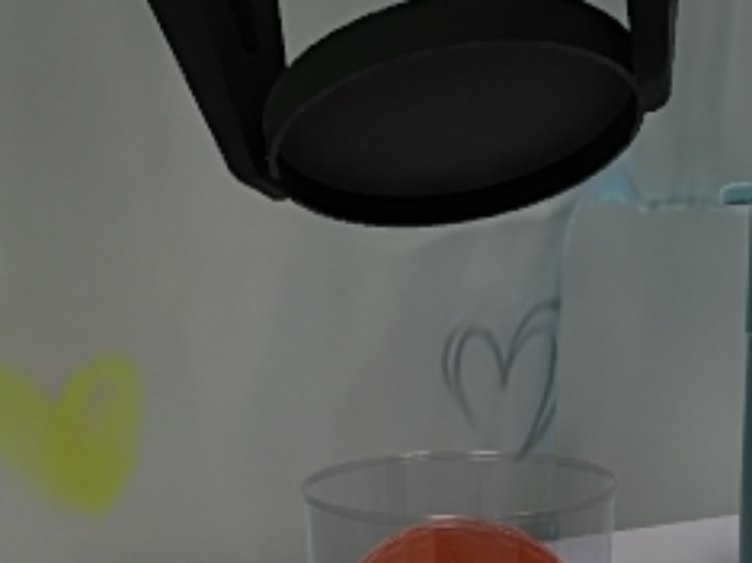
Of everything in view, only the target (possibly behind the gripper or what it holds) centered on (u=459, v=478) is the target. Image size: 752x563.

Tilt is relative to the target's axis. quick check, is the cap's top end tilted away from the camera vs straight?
yes
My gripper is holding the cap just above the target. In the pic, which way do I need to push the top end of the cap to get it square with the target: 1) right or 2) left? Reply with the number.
1
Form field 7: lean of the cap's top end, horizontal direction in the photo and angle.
Left, 6°
